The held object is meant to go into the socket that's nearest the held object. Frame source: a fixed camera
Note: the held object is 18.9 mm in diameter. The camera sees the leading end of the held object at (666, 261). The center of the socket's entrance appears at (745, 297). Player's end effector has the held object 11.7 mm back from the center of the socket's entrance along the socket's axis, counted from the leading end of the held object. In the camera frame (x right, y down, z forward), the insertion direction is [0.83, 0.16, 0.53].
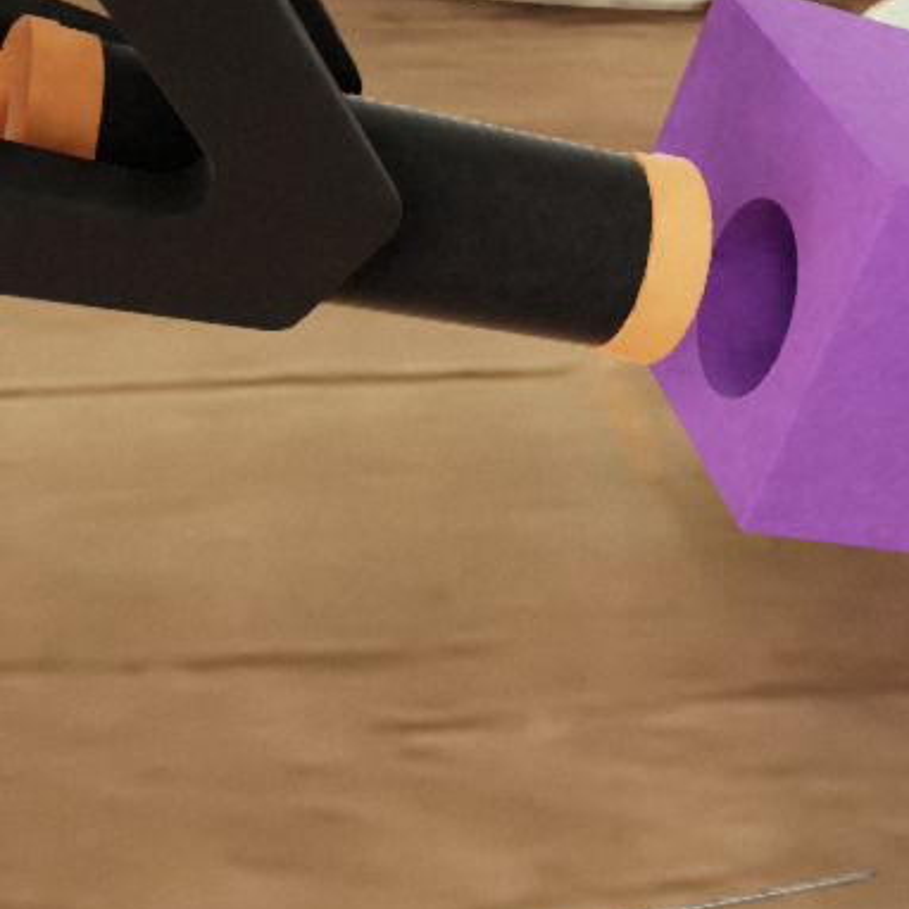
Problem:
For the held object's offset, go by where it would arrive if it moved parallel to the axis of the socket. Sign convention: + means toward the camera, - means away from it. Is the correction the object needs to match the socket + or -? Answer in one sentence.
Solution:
The correction is -.
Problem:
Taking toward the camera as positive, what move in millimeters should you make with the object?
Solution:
-5.7 mm
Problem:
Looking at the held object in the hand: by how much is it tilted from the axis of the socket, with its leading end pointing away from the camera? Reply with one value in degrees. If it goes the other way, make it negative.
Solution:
-1
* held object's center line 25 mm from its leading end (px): (400, 211)
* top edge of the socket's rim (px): (765, 197)
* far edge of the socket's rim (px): (700, 288)
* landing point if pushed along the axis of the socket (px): (777, 283)
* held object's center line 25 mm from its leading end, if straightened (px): (402, 208)
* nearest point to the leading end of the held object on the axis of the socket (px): (636, 276)
